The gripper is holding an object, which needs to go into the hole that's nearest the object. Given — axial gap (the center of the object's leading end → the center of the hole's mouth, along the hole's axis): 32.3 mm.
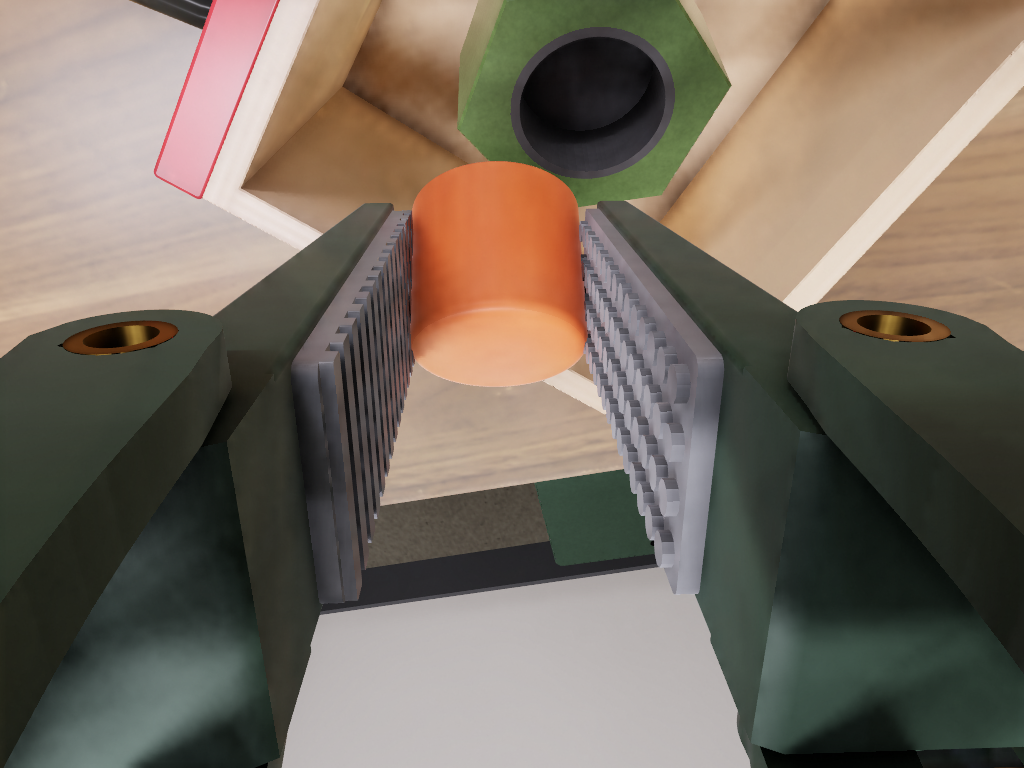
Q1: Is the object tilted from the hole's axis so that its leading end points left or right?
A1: right
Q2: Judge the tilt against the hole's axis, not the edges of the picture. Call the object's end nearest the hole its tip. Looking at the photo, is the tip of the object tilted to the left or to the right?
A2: To the right.
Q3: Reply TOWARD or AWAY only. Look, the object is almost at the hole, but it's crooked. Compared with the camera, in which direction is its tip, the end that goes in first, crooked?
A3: TOWARD
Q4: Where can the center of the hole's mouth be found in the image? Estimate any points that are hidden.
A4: (592, 109)
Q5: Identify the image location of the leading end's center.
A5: (495, 216)
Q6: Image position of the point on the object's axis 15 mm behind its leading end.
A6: (497, 295)
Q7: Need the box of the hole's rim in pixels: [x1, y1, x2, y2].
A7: [519, 37, 665, 171]
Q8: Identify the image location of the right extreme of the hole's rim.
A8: (665, 99)
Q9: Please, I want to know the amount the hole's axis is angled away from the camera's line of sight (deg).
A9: 30.9
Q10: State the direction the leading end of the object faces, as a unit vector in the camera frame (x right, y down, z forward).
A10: [-0.03, -0.91, 0.41]
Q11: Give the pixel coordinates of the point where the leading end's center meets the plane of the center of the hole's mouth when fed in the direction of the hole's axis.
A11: (493, 111)
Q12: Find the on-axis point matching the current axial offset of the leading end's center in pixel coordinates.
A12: (610, 213)
